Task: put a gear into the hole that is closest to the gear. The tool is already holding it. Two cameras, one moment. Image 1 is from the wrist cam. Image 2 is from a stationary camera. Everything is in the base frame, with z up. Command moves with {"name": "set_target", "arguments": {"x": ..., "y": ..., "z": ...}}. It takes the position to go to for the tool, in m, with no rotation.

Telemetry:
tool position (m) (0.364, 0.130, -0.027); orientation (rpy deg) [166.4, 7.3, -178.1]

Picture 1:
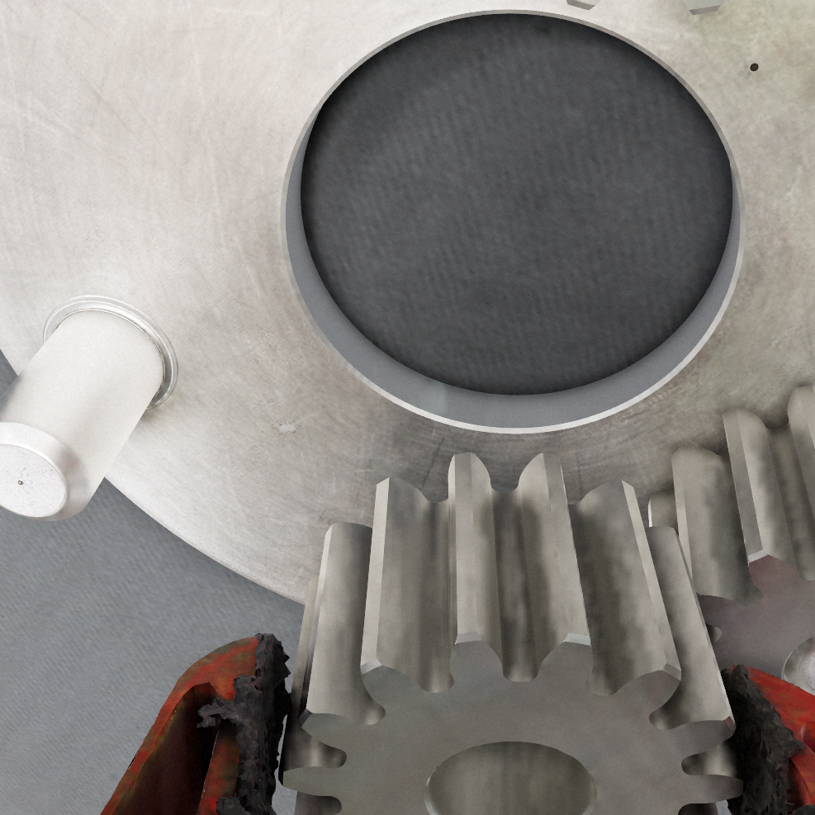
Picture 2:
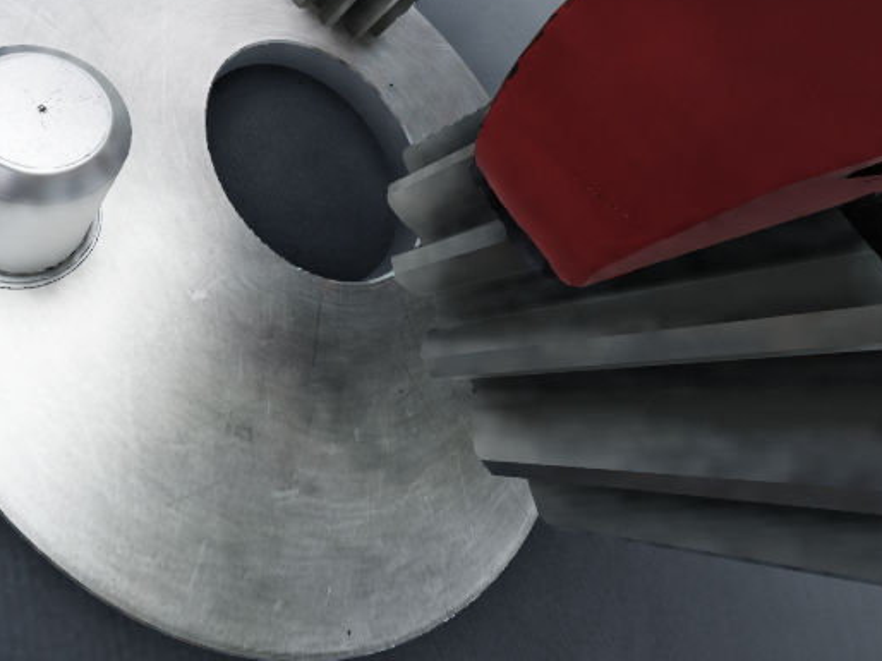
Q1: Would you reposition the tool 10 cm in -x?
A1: {"name": "set_target", "arguments": {"x": 0.264, "y": 0.130, "z": -0.027}}
